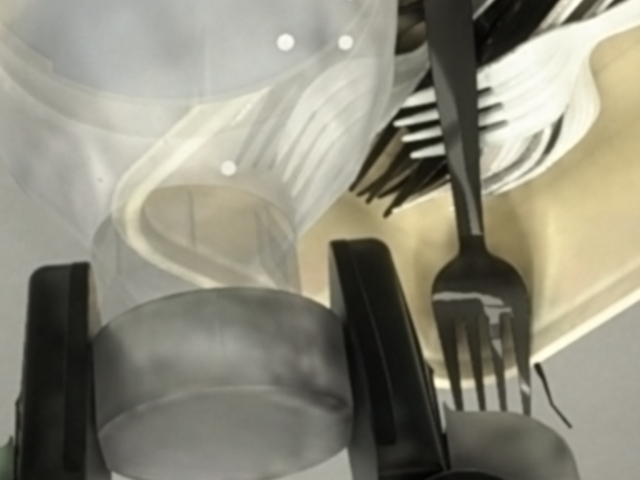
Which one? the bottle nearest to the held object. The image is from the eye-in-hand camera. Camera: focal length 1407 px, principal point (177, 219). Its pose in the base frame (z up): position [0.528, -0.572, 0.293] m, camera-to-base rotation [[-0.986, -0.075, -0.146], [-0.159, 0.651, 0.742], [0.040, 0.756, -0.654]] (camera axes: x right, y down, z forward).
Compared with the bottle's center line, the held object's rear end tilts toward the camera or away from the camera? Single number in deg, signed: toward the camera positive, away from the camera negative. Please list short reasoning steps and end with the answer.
Leading end at (216, 344)
10 mm back along its center line: (224, 426)
If it were straight, that would be at (221, 419)
The difference has a component of 8.7 px away from the camera
At about 4.98 px/mm, that's 8.7 / 4.98 = 1.7 mm
Its rear end leans asin(1.7 / 10) = 10° that way, so its leading end points toward the camera
So: -10

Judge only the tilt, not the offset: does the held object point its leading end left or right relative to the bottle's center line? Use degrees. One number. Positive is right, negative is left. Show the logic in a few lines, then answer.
Leading end at (216, 344)
10 mm back along its center line: (224, 426)
If it were straight, that would be at (221, 419)
The difference has a component of 2.3 px right
At about 9.17 px/mm, that's 2.3 / 9.17 = 0.3 mm
Its rear end leans asin(0.3 / 10) = 2° that way, so its leading end points left
So: -2

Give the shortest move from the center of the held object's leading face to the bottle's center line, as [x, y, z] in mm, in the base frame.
[1.8, 0.7, 0.0]

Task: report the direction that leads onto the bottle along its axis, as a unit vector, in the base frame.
[0.00, 0.00, -1.00]

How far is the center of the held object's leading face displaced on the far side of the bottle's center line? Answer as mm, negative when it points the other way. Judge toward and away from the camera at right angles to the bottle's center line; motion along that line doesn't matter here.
-0.3

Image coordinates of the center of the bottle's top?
(197, 312)

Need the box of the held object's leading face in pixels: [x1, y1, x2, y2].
[85, 281, 346, 397]

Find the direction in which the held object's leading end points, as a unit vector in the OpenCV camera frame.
[-0.07, -0.86, 0.51]

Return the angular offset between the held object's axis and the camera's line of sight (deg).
64°

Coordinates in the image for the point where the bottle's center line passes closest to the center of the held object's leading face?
(199, 347)

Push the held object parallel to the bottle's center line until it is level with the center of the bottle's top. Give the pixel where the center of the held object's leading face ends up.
(214, 310)
